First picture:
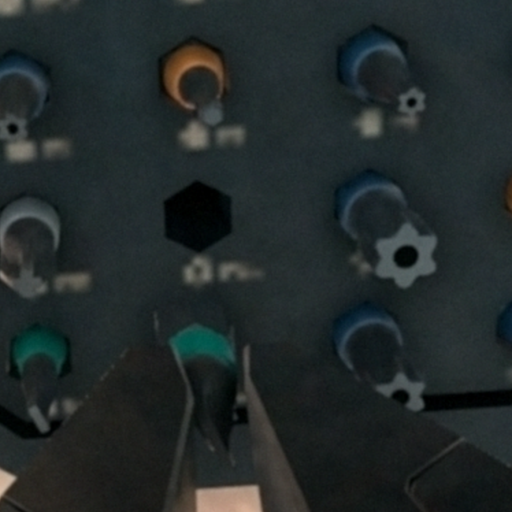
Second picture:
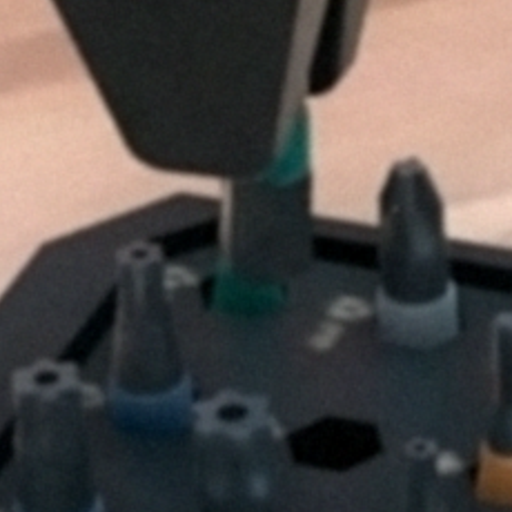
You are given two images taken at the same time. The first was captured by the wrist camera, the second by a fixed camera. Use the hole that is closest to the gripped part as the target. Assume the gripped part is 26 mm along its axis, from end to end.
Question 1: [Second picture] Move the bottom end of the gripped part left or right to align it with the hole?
right
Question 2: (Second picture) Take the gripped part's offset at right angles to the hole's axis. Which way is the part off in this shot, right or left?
It's off to the left.
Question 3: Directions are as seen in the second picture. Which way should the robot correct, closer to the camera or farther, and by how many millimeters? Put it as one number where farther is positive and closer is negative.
-4.8 mm
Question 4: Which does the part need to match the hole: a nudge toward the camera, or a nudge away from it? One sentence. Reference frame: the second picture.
It needs a nudge toward the camera.
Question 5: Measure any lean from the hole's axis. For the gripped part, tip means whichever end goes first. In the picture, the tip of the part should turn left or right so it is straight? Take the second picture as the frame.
right
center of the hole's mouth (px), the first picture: (197, 216)
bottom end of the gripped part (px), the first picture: (188, 323)
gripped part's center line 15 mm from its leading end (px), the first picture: (202, 386)
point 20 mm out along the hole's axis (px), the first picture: (222, 292)
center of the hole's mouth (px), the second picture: (335, 443)
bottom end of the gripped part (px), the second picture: (267, 266)
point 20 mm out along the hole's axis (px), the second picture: (321, 224)
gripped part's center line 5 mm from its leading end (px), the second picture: (267, 211)
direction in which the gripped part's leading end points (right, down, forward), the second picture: [-0.02, 0.86, 0.51]
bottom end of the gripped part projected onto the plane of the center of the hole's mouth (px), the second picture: (277, 412)
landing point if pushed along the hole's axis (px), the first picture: (175, 270)
